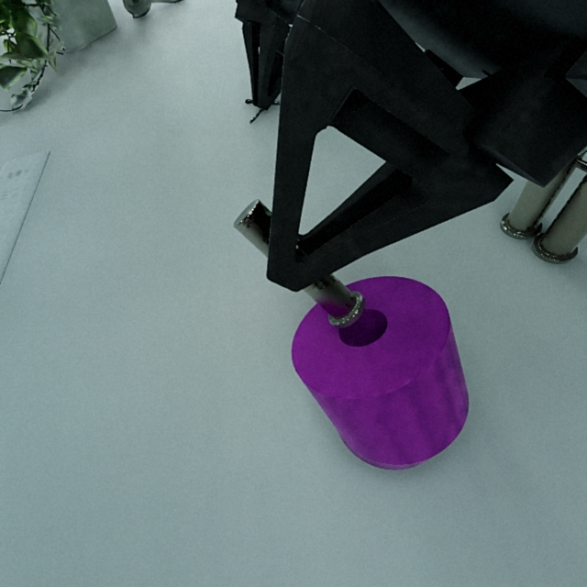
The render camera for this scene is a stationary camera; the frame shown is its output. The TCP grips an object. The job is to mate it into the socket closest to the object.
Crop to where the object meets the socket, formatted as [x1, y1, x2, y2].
[190, 100, 460, 370]
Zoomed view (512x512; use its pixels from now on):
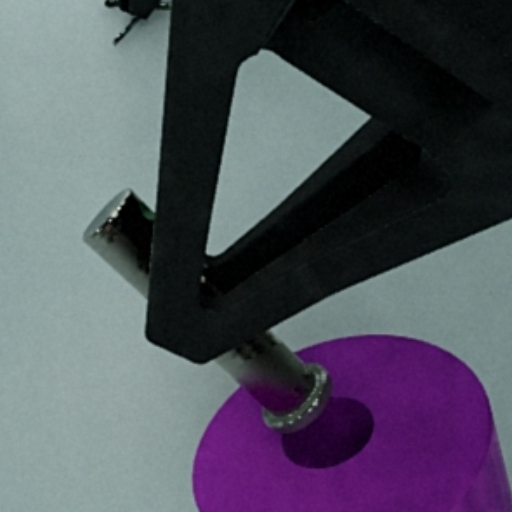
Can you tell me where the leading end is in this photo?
[300, 401]
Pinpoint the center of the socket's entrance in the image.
[326, 431]
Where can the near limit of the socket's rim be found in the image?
[341, 463]
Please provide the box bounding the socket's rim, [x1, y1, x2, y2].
[281, 397, 374, 468]
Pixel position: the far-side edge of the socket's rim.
[312, 403]
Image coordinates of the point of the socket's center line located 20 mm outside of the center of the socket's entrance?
[297, 369]
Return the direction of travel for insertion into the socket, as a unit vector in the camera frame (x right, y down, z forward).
[0.43, 0.73, 0.53]
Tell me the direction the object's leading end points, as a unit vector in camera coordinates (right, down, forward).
[0.68, 0.60, 0.42]
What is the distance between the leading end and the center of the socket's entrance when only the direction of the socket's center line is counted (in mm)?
4.8
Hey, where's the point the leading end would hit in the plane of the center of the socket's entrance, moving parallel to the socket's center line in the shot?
[307, 415]
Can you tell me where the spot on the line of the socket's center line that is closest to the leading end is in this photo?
[319, 417]
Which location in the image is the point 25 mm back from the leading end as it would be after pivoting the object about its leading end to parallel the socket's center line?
[262, 322]
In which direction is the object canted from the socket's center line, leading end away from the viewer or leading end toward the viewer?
toward
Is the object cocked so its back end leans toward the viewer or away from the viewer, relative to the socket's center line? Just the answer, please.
away
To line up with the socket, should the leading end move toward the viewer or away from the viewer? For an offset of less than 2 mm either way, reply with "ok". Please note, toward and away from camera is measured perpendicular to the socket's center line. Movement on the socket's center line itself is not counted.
toward
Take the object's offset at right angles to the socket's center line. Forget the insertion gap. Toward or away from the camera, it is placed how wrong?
Too far away from the camera
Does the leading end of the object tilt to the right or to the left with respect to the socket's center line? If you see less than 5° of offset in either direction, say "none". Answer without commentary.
right
